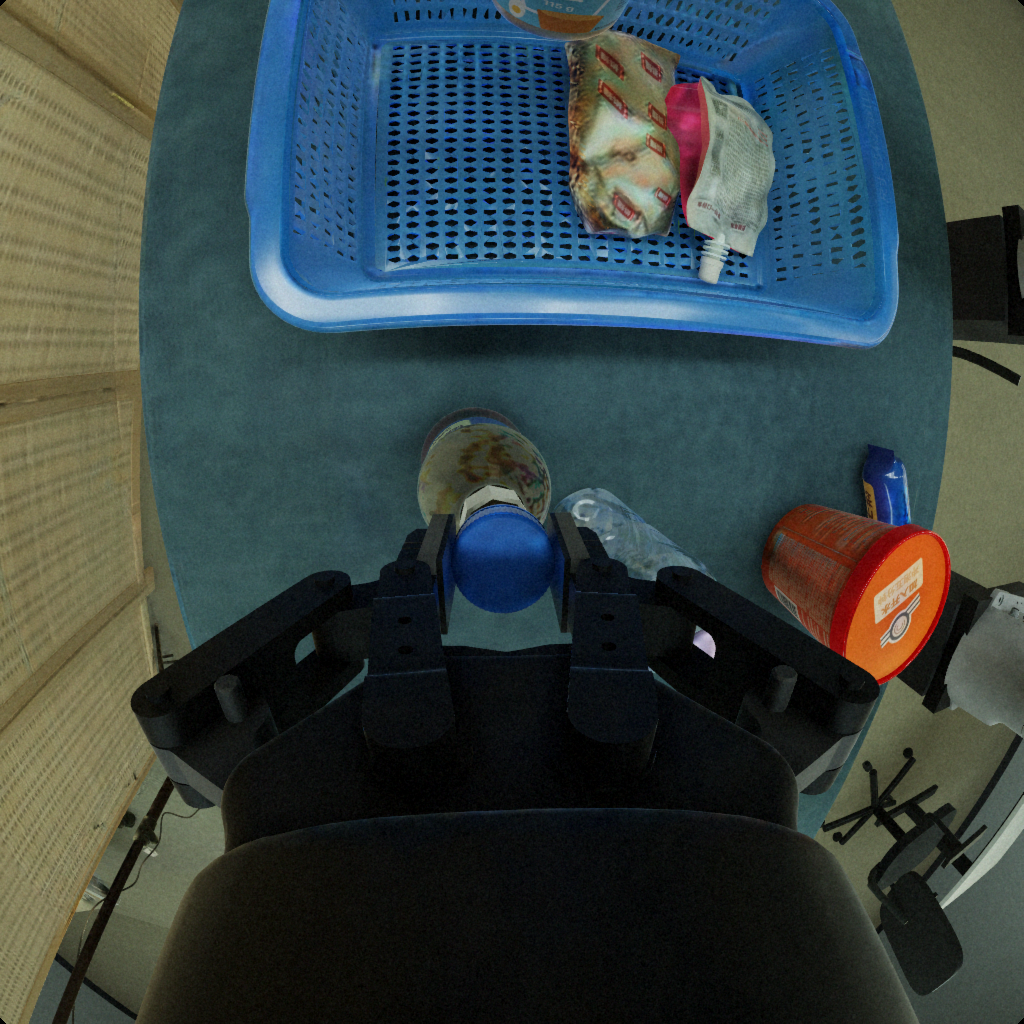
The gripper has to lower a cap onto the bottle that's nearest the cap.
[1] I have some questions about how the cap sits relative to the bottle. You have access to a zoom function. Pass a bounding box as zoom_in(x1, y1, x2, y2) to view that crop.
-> zoom_in(420, 430, 600, 610)
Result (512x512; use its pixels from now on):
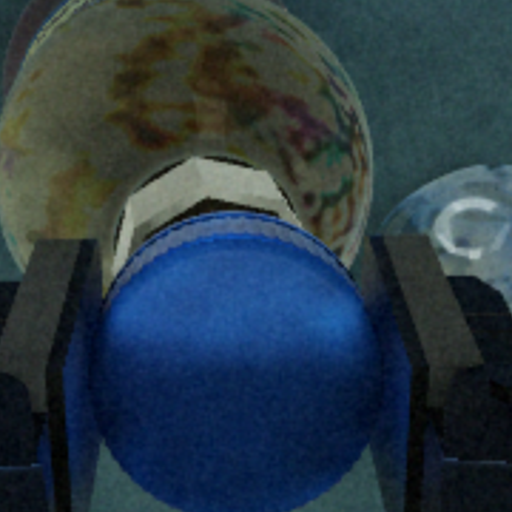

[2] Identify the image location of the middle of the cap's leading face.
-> [233, 348]

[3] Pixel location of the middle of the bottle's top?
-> [220, 286]

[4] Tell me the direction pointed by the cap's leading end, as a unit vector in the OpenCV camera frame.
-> [-0.04, -0.12, 0.99]

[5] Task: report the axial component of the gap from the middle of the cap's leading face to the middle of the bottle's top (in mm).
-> 13.3 mm

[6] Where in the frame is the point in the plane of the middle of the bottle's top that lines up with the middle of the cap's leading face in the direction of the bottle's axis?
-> [220, 309]

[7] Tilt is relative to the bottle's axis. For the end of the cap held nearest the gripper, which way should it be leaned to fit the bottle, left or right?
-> right

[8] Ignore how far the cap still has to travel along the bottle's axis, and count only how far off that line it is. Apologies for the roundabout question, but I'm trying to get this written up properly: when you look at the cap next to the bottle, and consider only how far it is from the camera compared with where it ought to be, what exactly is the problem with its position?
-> It's too far from the camera

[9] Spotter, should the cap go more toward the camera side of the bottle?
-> Yes

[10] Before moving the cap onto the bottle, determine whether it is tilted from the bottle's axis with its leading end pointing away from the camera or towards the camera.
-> Away

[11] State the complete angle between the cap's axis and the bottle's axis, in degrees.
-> 11°
